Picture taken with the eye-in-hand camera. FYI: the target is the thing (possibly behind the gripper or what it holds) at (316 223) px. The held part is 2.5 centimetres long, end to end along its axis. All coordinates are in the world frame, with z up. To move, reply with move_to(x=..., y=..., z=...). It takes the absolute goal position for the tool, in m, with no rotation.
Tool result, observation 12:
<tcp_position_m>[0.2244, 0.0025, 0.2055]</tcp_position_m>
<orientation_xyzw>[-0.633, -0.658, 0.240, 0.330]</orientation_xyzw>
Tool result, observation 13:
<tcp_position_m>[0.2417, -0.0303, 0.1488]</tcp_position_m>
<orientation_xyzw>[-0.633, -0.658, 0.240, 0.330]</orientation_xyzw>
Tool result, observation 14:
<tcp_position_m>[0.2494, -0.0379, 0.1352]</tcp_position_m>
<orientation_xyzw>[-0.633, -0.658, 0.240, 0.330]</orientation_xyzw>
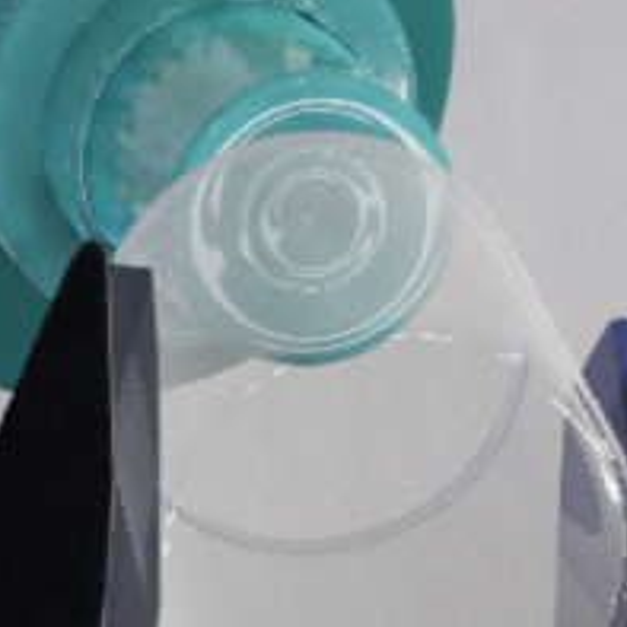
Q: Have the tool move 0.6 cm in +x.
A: move_to(x=0.2554, y=-0.0379, z=0.1352)

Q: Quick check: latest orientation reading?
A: [-0.633, -0.658, 0.240, 0.330]
